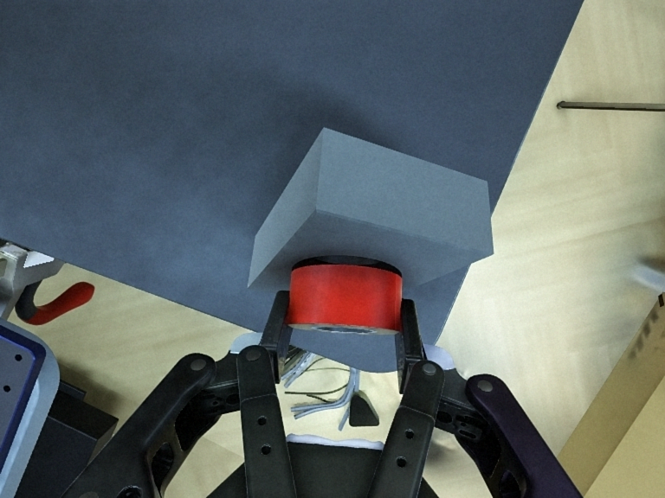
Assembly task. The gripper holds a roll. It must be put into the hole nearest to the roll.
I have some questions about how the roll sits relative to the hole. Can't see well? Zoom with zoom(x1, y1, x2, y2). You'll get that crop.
zoom(240, 170, 470, 400)
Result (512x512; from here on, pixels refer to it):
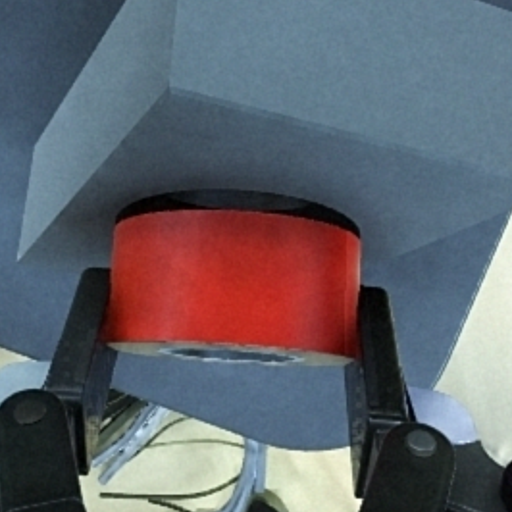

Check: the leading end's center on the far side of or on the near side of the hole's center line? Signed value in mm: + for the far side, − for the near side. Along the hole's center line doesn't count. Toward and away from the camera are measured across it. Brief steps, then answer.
Leading end at (236, 237), hole at (236, 233)
Gap along the axis ≈ 2.7 mm
Pushed straight in, it lands at (237, 225)
Its miss has a component of 7.6 px to the near side
Scale that way ≈ 1.47 px/mm
Offset = 7.6 / 1.47 = 5.2 mm
=> -5.2

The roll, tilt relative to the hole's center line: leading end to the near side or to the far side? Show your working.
If it were straight, the roll would be seen about 72° from end-on
It's seen about 78° from end-on
Its back end leans 78 - 72 = 6° to the far side, so its leading end points to the near side
=> Near side
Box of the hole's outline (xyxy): [115, 189, 360, 267]
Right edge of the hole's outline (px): (359, 240)
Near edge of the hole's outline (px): (239, 189)
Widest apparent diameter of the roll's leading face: 246 px
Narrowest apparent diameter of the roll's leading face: 49 px
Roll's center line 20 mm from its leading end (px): (231, 333)
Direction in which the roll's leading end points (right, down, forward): [0.06, -0.96, 0.27]
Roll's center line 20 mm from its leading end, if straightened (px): (231, 331)
